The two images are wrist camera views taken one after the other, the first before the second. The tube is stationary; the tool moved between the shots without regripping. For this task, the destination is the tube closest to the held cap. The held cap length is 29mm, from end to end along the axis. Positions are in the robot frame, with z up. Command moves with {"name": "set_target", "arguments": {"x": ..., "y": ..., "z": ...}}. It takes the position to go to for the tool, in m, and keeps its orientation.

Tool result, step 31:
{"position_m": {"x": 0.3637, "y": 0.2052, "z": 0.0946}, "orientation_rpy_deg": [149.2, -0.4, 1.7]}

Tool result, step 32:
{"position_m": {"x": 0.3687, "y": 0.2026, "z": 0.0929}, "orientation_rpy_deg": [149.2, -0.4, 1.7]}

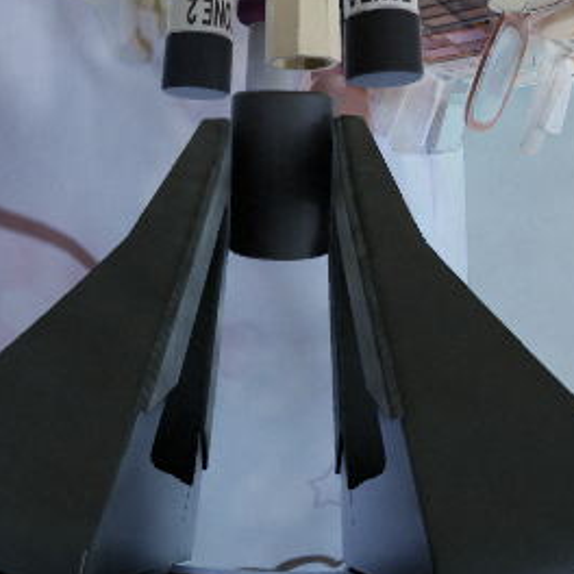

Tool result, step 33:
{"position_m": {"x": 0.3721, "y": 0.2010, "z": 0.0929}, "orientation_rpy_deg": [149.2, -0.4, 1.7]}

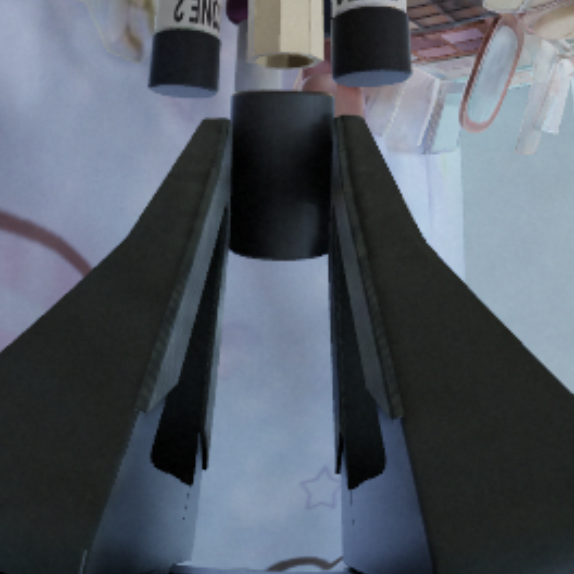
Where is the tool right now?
{"x": 0.3721, "y": 0.2010, "z": 0.0929}
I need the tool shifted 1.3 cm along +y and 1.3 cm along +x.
{"name": "set_target", "arguments": {"x": 0.3851, "y": 0.2140, "z": 0.0929}}
